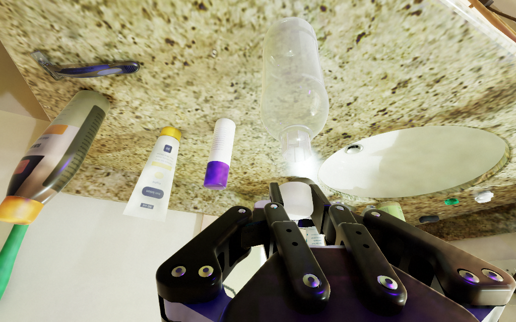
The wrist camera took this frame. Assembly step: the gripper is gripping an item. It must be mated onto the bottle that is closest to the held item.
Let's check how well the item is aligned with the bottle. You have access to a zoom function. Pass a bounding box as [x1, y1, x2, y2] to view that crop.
[230, 140, 340, 250]
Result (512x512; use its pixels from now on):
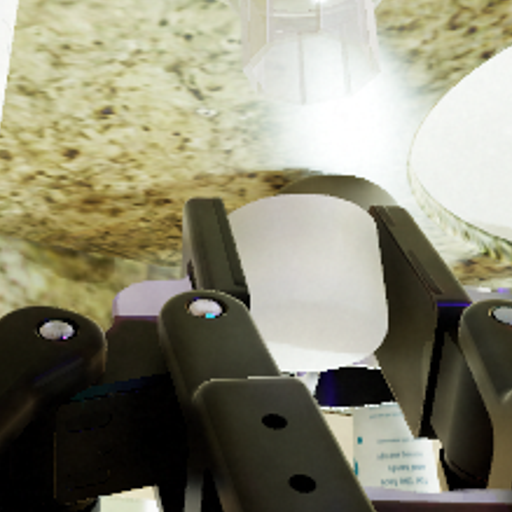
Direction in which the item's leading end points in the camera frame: [0.03, -0.78, 0.62]
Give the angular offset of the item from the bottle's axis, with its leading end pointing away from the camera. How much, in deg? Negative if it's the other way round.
7
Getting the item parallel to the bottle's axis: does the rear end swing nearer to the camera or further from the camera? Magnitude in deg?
Further, 7 degrees
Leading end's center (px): (294, 237)
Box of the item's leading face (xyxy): [214, 193, 377, 276]
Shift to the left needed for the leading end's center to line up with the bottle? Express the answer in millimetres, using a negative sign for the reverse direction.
-4.7
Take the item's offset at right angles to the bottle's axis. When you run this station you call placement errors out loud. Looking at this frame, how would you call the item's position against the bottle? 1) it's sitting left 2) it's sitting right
1
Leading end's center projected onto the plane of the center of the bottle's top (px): (288, 130)
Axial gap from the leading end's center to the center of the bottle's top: 21.2 mm
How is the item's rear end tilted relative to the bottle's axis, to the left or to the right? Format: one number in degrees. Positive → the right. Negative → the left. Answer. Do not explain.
1
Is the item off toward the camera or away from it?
away
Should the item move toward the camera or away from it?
toward
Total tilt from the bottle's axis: 7 degrees
